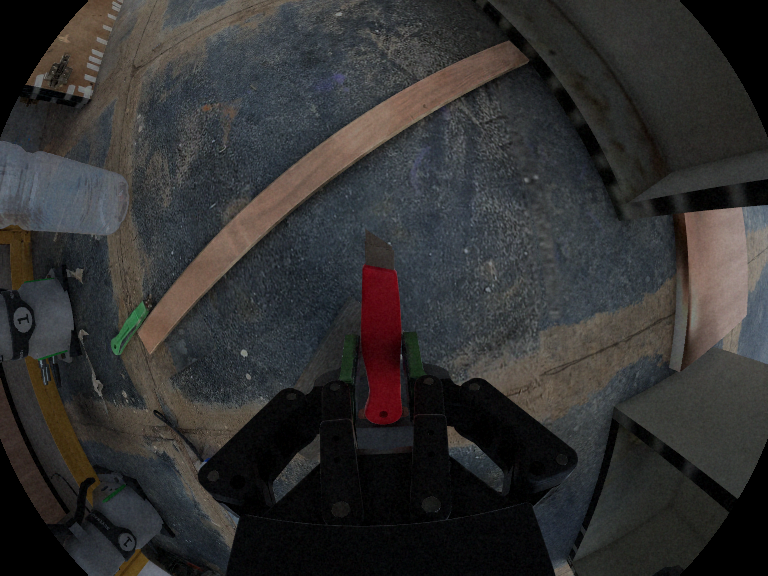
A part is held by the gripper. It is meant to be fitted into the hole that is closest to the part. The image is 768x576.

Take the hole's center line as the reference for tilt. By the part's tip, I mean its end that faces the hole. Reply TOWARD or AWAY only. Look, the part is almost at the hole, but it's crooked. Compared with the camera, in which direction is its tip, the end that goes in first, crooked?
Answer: AWAY

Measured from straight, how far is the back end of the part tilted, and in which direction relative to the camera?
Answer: 23°, toward the camera

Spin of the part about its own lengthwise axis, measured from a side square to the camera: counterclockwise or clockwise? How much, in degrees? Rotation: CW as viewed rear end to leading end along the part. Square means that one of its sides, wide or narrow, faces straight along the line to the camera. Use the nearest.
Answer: 0°

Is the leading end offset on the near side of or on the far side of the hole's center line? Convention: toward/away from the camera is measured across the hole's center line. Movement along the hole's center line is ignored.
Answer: Near side

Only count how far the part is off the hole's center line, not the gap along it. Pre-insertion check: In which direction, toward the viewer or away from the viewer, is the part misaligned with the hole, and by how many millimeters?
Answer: Toward the viewer, 14.5 mm
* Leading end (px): (383, 421)
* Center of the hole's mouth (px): (383, 412)
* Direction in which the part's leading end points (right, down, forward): [0.02, 0.88, 0.47]
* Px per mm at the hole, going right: 1.3
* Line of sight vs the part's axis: 35°
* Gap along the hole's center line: 0.9 mm
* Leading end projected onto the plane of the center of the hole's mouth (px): (383, 422)
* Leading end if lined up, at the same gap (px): (383, 411)
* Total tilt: 23°
